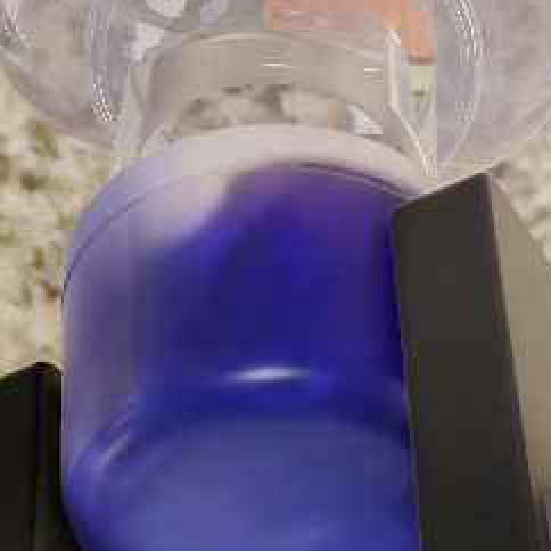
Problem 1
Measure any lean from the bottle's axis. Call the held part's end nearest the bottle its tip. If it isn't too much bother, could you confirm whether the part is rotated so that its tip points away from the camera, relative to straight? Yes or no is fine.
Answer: No

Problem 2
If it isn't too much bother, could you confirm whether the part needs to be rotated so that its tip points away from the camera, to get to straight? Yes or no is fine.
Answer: Yes

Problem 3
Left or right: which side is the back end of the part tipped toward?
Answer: Right

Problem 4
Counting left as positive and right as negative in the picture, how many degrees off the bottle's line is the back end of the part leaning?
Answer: -6°

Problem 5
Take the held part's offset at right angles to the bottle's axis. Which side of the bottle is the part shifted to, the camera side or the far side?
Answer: The far side, 3 mm.

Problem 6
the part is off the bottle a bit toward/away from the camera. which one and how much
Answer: away, 3 mm

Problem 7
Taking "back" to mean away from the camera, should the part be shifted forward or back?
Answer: forward
